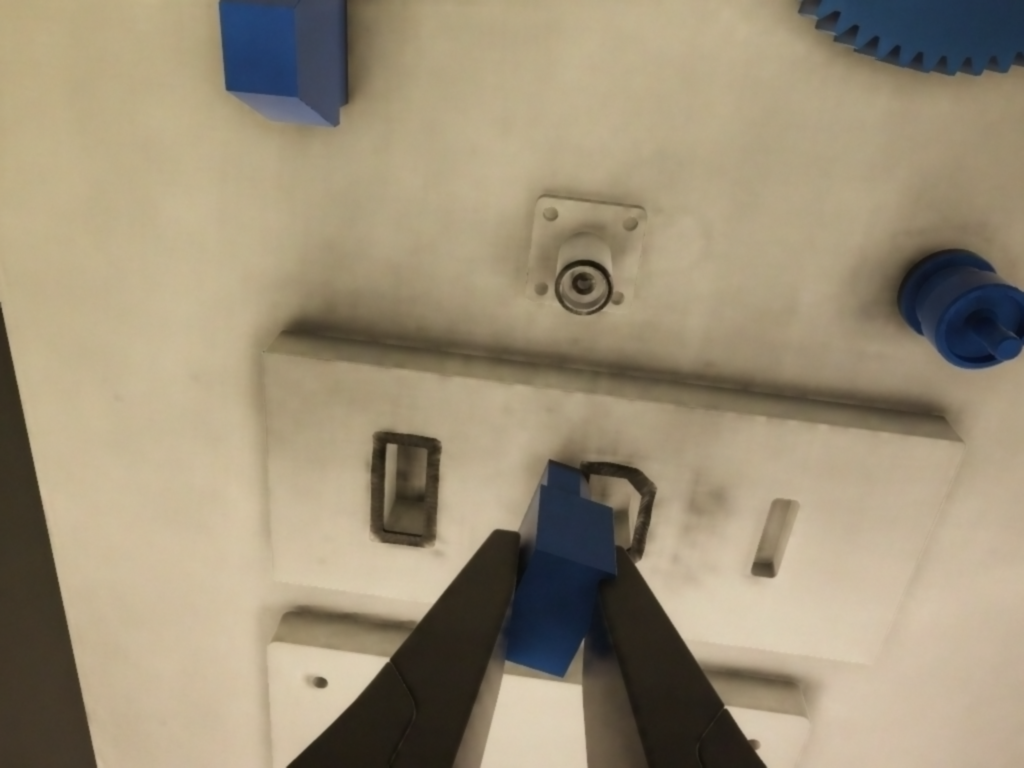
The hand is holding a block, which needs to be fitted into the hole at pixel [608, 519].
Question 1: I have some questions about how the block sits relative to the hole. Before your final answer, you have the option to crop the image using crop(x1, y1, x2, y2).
crop(460, 360, 750, 650)
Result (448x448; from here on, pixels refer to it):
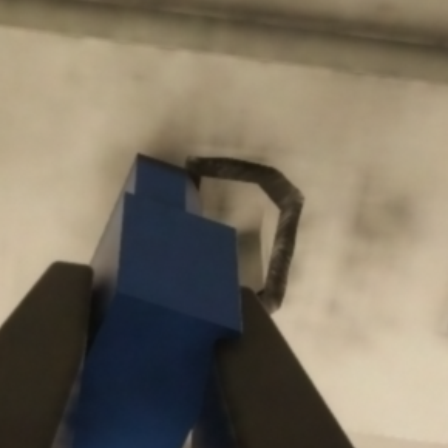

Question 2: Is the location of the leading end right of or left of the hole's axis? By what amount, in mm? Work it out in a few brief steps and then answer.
Leading end at (147, 227), hole at (229, 246)
Gap along the axis ≈ 3.4 mm
Pushed straight in, it lands at (148, 209)
Its miss has a component of 81.6 px left
Scale that way ≈ 8.82 px/mm
Offset = 81.6 / 8.82 = 9.3 mm
So: 9.3 mm left

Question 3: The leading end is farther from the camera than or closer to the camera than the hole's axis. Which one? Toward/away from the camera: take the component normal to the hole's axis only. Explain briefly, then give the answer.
Leading end at (147, 227), hole at (229, 246)
Gap along the axis ≈ 3.4 mm
Pushed straight in, it lands at (148, 209)
Its miss has a component of 34.6 px closer to the camera
Scale that way ≈ 7.22 px/mm
Offset = 34.6 / 7.22 = 4.8 mm
So: Closer
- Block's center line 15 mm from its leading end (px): (143, 315)
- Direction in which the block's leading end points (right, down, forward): [0.08, -0.45, 0.89]
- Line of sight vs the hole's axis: 36 degrees
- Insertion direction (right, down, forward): [0.09, -0.45, 0.89]
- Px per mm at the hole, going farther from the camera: 7.1
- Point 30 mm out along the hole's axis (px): (236, 441)
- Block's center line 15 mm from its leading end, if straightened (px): (141, 315)
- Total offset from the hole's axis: 10.4 mm
